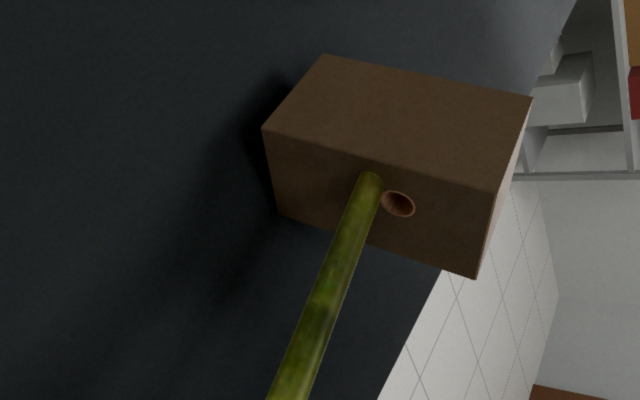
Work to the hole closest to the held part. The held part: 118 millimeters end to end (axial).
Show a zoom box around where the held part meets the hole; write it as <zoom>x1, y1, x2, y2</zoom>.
<zoom>280, 130, 440, 290</zoom>
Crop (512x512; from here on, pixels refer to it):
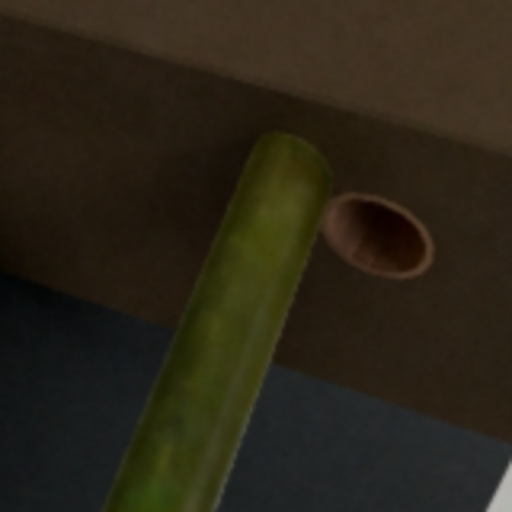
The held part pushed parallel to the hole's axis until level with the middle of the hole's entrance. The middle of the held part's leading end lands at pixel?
[298, 157]
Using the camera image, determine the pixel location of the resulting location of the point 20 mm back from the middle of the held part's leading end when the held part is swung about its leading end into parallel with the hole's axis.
[191, 339]
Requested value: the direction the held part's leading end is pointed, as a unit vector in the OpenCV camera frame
[0.36, -0.69, 0.63]
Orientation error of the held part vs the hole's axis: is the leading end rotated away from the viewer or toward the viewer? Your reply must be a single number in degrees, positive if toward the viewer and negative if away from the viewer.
-3
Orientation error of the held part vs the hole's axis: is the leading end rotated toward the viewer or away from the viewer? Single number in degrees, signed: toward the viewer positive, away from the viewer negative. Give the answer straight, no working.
-3
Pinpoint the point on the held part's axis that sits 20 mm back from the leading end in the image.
[216, 342]
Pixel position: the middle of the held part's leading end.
[296, 162]
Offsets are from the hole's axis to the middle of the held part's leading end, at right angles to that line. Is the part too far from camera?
No
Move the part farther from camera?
Yes
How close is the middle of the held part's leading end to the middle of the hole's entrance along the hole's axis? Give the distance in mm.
0.5 mm
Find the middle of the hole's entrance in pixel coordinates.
[376, 236]
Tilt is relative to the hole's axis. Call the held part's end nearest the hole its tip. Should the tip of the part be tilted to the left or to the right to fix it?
The tip should be tilted to the right.
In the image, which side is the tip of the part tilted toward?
Left
